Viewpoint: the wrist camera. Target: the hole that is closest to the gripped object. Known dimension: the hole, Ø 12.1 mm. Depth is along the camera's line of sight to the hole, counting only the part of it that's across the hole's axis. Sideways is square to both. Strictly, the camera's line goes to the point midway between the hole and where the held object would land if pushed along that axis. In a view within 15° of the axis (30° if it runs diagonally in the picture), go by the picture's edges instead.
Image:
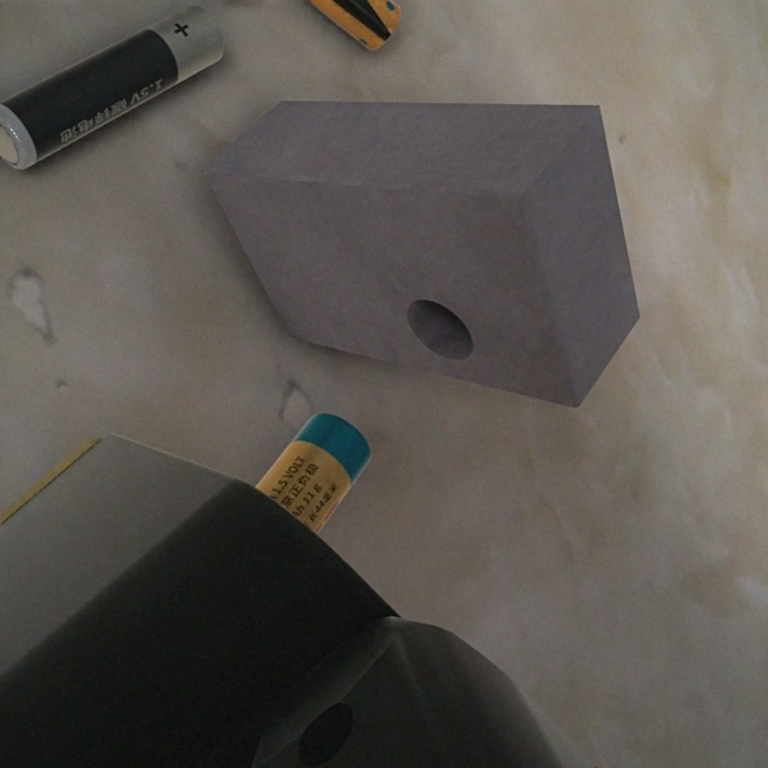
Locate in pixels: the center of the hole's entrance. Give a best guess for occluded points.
x=439, y=330
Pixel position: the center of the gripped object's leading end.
x=343, y=435
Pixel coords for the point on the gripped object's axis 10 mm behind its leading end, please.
x=303, y=488
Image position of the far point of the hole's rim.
x=426, y=346
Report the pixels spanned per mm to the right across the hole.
6.5
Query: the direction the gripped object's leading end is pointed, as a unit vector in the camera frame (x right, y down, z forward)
[0.50, -0.67, 0.55]
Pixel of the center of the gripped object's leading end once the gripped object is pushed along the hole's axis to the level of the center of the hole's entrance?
x=440, y=320
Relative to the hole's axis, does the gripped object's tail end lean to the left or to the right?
right
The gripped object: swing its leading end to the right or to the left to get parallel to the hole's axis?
right
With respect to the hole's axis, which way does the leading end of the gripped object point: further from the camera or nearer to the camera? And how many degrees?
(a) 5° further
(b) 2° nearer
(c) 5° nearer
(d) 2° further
a
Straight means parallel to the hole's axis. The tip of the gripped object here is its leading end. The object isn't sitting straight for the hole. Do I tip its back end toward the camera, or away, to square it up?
Away
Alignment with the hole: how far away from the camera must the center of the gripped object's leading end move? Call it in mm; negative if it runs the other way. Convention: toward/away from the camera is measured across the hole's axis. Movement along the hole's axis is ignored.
2.4
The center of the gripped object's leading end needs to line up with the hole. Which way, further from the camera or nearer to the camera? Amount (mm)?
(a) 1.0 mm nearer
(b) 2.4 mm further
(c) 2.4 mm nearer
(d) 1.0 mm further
b
